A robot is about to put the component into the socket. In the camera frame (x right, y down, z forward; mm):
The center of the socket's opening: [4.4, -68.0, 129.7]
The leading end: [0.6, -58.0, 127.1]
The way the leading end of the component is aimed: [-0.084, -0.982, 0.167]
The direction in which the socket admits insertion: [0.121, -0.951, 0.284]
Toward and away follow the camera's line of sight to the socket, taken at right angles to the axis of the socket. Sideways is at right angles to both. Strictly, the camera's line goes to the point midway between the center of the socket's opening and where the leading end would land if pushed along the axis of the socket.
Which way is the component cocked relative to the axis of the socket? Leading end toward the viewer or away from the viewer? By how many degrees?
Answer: 6.0 degrees toward

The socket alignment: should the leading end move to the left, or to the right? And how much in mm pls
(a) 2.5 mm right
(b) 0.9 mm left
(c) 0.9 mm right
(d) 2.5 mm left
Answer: a

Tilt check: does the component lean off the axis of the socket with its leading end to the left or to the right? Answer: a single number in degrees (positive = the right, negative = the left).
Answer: -12.3

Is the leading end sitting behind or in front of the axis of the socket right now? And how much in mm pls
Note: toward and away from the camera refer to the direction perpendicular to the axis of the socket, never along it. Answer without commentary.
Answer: 0.7 mm behind
